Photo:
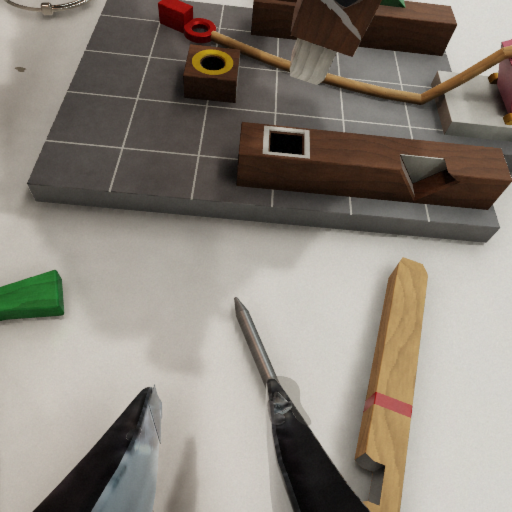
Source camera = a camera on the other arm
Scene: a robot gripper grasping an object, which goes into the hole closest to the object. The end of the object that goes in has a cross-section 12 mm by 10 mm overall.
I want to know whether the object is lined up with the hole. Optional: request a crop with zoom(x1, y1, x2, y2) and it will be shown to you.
zoom(170, 0, 400, 230)
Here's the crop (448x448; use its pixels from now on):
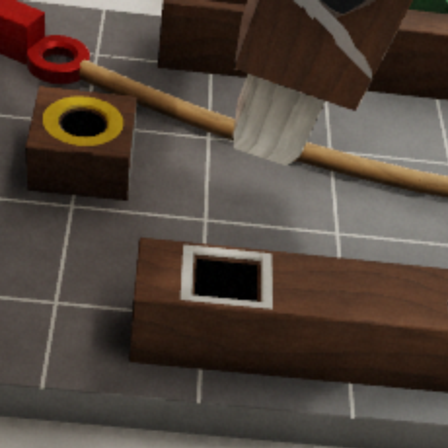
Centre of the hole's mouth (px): (227,276)
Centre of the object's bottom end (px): (261,143)
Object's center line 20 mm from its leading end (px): (308,35)
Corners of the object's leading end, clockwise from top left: (235,119), (291,138), (288,168), (230,149)
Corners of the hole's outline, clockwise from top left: (194,253), (260,259), (260,300), (192,293)
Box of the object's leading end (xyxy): [230, 119, 291, 168]
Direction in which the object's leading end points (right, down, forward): [-0.27, 0.50, 0.82]
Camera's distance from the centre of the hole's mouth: 17.7 cm
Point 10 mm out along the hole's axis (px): (234,236)
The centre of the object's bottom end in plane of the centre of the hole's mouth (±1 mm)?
No
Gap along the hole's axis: 27.7 mm
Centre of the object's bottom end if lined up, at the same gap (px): (250,154)
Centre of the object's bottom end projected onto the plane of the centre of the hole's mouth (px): (236,265)
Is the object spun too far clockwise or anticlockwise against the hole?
clockwise
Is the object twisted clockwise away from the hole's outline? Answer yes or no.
Yes
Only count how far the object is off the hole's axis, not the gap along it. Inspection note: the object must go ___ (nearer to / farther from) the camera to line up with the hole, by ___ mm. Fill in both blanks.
Nearer to, 3.5 mm
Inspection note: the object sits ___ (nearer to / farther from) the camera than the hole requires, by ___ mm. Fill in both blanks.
Farther from, 3.5 mm
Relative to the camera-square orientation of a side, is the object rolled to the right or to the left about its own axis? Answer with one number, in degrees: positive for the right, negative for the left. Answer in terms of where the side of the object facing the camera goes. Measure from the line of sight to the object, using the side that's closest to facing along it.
10.1
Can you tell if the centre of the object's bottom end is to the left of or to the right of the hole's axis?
Right
